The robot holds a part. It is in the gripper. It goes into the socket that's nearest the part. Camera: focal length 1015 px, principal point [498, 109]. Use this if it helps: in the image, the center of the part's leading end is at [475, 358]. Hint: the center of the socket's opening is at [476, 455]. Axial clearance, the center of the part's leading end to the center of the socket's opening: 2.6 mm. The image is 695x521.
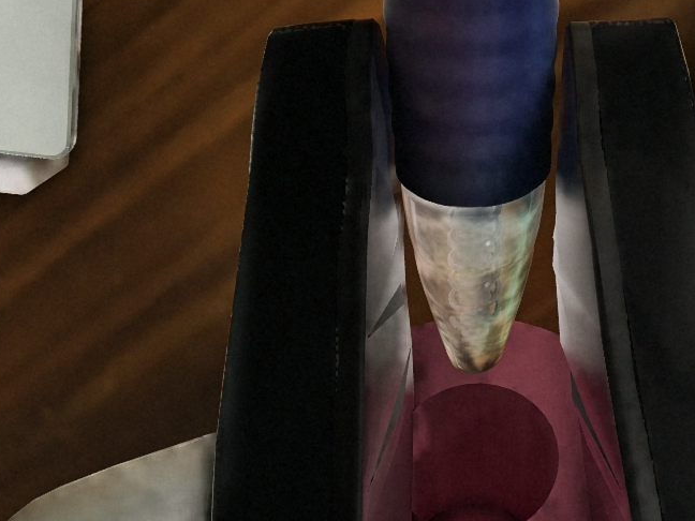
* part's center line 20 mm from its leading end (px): [472, 147]
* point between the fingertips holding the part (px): [474, 117]
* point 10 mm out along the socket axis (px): [479, 368]
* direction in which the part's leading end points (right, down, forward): [0.00, 0.85, 0.53]
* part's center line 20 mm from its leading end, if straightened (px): [480, 163]
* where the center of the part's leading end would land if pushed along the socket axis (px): [475, 379]
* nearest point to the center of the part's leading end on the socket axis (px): [477, 434]

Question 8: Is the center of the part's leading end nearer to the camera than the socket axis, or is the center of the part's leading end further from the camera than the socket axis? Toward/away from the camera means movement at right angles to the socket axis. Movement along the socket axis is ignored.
further

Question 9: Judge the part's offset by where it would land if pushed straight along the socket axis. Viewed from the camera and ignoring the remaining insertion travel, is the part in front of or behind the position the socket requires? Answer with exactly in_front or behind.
behind

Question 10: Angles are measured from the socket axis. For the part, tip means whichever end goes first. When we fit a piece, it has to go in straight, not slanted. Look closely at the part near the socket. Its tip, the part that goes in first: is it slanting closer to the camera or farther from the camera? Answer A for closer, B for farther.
A

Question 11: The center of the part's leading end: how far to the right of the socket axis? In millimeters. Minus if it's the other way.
0
